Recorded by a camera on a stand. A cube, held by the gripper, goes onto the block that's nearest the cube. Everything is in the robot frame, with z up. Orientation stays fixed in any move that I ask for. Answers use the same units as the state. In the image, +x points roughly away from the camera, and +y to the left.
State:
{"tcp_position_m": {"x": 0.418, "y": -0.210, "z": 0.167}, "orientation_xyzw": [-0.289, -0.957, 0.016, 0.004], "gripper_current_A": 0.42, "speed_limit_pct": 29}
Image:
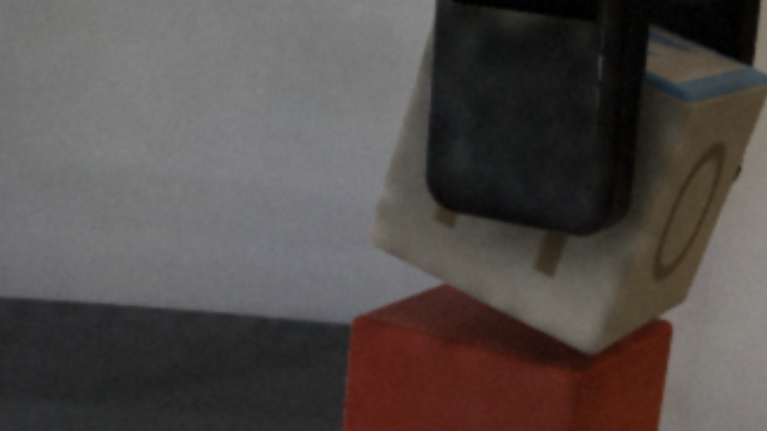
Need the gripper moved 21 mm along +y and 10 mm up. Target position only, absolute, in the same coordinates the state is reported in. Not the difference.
{"x": 0.418, "y": -0.189, "z": 0.177}
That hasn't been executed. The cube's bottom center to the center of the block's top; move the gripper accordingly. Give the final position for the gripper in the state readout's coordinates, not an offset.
{"x": 0.417, "y": -0.209, "z": 0.162}
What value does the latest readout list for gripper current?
0.42 A
